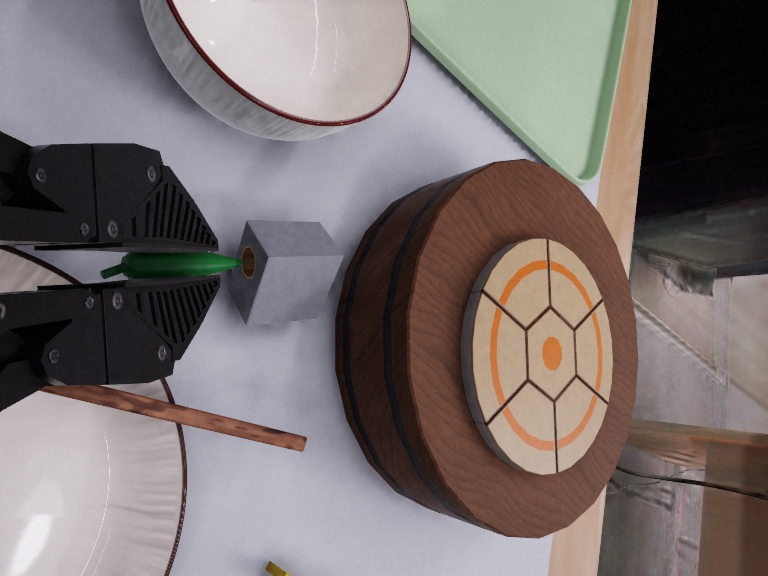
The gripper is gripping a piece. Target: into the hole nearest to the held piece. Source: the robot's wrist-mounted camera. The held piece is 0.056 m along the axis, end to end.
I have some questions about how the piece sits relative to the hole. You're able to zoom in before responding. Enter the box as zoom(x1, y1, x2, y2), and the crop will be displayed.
zoom(130, 180, 280, 330)
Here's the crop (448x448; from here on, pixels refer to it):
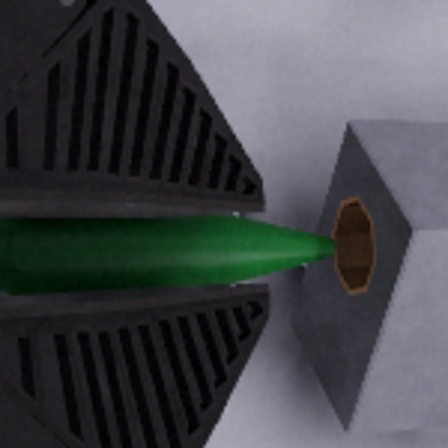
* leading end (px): (331, 246)
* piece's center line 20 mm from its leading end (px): (201, 250)
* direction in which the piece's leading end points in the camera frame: [0.68, -0.06, 0.73]
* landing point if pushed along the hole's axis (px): (355, 246)
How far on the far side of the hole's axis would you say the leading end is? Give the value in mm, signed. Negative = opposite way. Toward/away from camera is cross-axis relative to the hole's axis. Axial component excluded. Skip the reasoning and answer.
-1
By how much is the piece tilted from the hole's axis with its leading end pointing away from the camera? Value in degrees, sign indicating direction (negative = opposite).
8.5
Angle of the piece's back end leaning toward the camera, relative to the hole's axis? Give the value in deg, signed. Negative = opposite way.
8.5
